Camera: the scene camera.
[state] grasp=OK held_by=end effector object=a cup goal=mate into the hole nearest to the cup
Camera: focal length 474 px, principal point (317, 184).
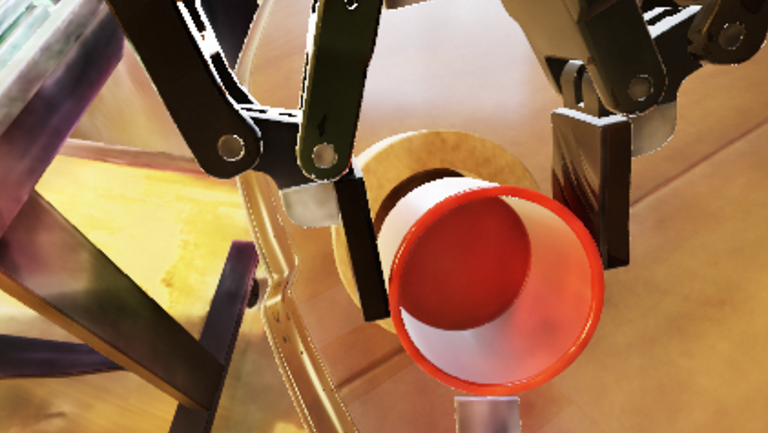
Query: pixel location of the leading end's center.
(454, 256)

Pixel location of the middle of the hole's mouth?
(441, 238)

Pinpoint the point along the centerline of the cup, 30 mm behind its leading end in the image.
(489, 286)

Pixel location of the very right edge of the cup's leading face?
(534, 256)

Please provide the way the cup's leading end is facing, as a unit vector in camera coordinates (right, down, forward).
[0.00, -0.10, 1.00]

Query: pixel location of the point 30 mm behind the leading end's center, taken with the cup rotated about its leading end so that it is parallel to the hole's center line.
(488, 284)

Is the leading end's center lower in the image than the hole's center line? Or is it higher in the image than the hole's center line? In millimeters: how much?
Lower, 1 mm

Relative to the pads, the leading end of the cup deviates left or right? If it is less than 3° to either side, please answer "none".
none

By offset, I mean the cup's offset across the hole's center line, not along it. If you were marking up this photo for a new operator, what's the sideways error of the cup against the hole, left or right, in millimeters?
Left, 2 mm
